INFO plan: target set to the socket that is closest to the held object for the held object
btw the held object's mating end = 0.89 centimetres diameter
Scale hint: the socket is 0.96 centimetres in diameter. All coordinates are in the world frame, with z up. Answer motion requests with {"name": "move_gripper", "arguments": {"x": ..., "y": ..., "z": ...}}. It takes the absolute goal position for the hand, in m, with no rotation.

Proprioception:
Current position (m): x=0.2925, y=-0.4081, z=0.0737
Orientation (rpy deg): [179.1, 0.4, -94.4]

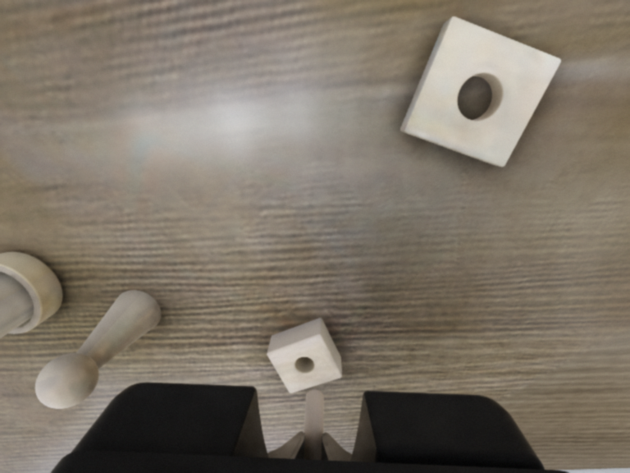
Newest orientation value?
[179.1, 0.4, -94.4]
